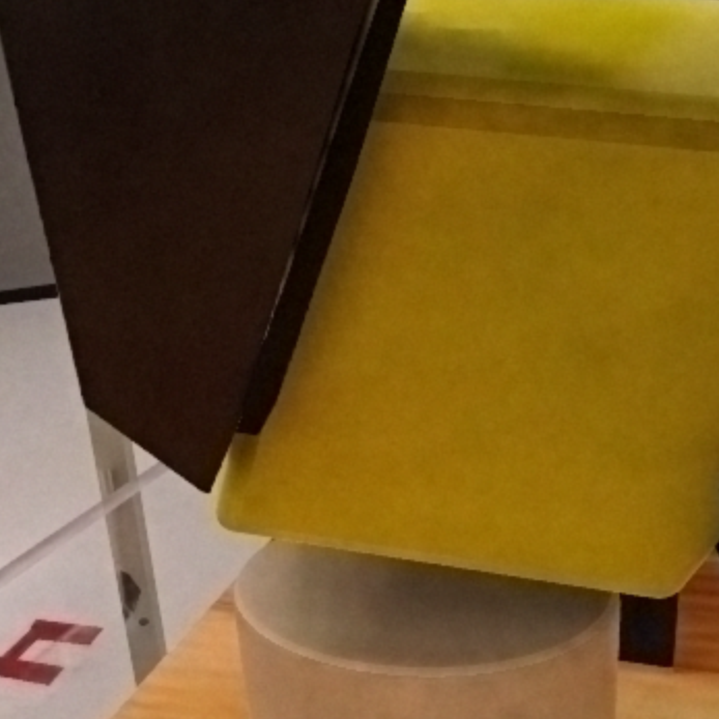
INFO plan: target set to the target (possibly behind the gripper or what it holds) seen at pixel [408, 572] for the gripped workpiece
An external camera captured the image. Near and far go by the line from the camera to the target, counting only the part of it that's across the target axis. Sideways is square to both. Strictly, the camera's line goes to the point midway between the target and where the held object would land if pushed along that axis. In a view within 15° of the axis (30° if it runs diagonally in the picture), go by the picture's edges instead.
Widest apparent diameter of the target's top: 388 px
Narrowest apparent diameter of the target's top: 165 px
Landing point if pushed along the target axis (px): (411, 569)
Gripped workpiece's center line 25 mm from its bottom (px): (544, 100)
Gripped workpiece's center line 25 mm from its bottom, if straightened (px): (386, 95)
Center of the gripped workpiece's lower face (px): (404, 438)
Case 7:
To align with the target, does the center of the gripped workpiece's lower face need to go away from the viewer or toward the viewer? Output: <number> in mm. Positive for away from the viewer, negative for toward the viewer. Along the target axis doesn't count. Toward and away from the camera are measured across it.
-0.5
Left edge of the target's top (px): (232, 573)
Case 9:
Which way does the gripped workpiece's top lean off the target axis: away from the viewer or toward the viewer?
Toward
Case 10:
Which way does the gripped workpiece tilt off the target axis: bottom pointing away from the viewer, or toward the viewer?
Away
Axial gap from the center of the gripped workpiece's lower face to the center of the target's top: 11.6 mm
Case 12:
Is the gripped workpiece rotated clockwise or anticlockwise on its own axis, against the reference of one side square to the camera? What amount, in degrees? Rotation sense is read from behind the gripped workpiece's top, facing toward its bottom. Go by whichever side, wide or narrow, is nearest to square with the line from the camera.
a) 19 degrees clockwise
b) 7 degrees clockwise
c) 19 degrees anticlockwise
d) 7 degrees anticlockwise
c
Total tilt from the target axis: 25 degrees
